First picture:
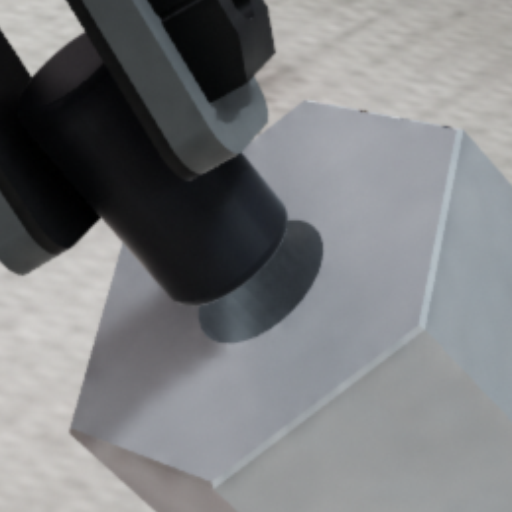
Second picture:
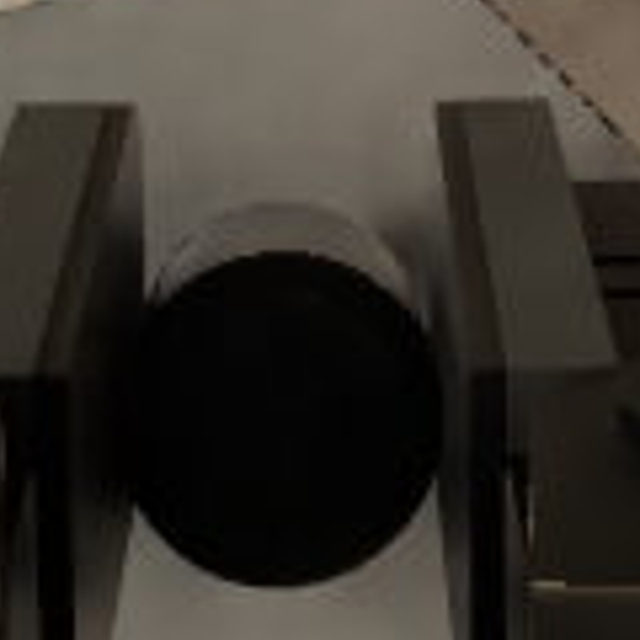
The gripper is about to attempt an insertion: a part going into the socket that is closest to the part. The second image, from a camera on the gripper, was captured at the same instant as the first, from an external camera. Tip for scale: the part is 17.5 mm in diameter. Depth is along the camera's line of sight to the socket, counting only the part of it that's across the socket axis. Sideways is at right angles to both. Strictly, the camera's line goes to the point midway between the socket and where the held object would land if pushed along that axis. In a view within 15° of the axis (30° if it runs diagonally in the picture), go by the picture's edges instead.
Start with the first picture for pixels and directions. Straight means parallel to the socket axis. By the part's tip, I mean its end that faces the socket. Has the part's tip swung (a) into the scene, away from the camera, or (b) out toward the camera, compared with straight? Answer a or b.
b
